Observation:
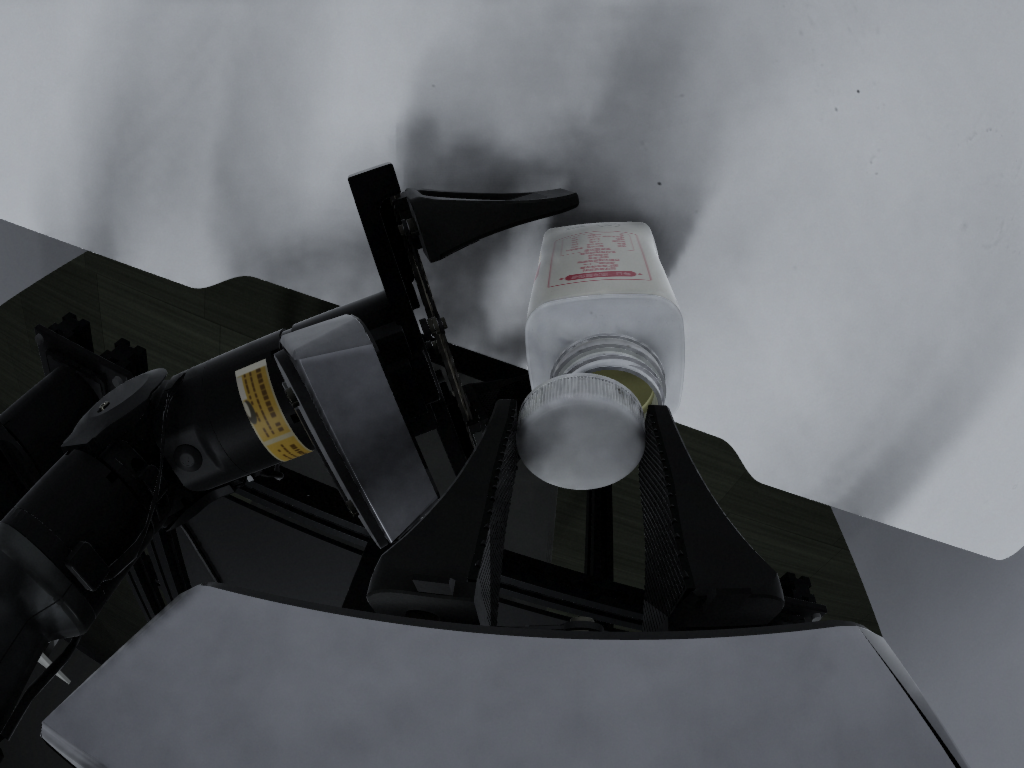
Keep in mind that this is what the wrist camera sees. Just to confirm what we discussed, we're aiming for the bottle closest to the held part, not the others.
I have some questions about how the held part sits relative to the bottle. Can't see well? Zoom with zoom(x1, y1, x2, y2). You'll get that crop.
zoom(430, 300, 720, 590)
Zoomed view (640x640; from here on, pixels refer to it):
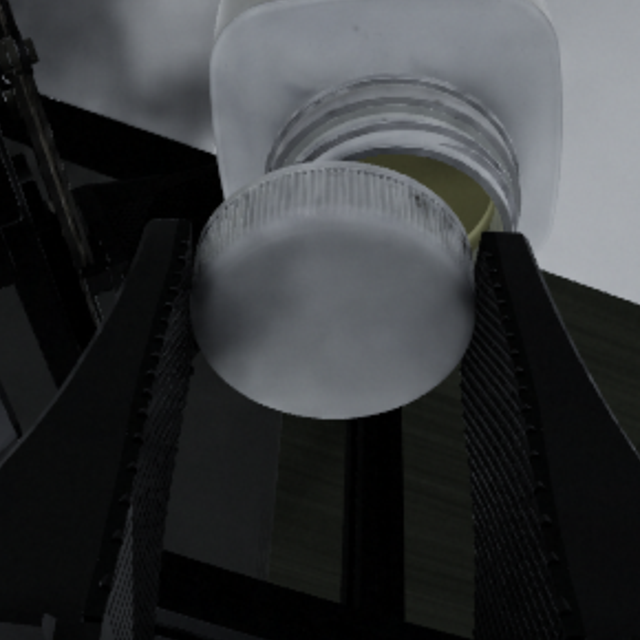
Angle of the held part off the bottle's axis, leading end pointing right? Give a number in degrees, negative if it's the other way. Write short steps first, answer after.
Leading end at (333, 273)
10 mm back along its center line: (333, 321)
If it were straight, that would be at (332, 318)
The difference has a component of 0.7 px right
At about 7.36 px/mm, that's 0.7 / 7.36 = 0.1 mm
Its rear end leans asin(0.1 / 10) = 1° that way, so its leading end points left
So: -1
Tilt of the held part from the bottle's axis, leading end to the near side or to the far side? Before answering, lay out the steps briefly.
If it were straight, the held part would be seen about 38° from end-on
It's seen about 41° from end-on
Its rear end leans 41 - 38 = 3° to the far side, so its leading end points to the near side
So: near side
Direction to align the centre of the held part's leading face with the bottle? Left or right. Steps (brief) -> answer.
Leading end at (333, 273), bottle at (395, 249)
Gap along the axis ≈ 5.5 mm
Pushed straight on, it lands at (334, 250)
Its miss has a component of 60.6 px left
Scale that way ≈ 6.83 px/mm
Offset = 60.6 / 6.83 = 8.9 mm
So: right
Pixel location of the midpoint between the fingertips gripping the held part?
(333, 271)
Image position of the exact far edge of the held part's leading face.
(336, 369)
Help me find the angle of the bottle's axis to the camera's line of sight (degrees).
37°
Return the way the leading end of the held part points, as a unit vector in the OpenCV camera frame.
[0.11, -0.60, 0.79]
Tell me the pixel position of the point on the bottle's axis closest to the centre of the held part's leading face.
(396, 272)
